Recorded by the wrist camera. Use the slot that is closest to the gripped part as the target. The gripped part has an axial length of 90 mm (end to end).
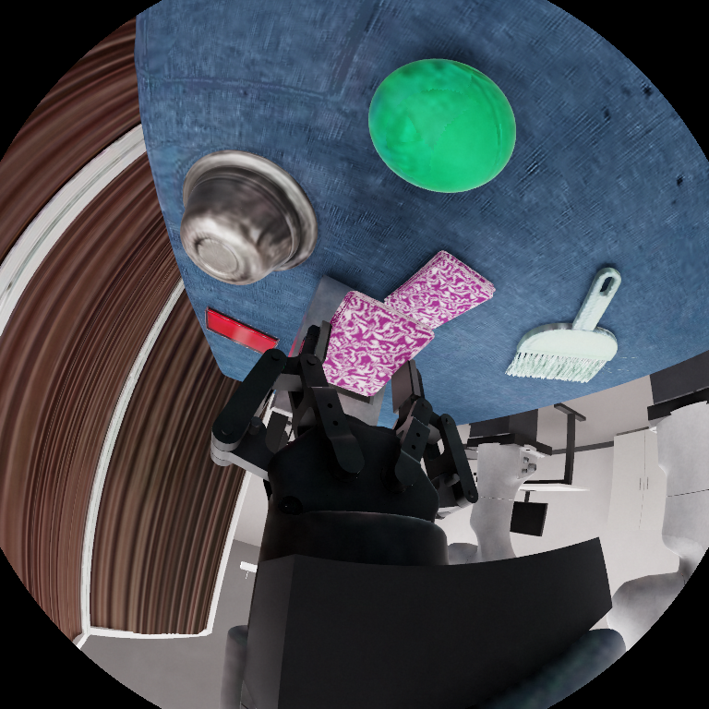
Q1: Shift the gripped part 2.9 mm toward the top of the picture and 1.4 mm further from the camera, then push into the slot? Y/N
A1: No. That move goes the wrong way. Tilt the gripped part's tail end 15.1° toward the bottom of the picture and 9.6° nearer to the camera, pivoting on its leading end. Move the gripped part 2.9 mm toward the bottom of the picture and 1.4 mm further from the camera. Then guide it straight in.
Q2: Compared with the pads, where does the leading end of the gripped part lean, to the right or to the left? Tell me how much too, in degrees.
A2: left, 0.5°
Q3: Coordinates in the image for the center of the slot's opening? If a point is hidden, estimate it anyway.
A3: (337, 386)
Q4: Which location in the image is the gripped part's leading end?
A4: (336, 383)
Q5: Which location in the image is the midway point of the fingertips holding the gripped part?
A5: (364, 352)
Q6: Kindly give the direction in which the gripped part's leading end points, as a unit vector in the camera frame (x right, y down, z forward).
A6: [-0.44, 0.55, 0.71]
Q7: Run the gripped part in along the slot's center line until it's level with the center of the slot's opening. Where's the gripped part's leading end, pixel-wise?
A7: (334, 384)
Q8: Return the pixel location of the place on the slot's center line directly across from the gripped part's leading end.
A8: (339, 385)
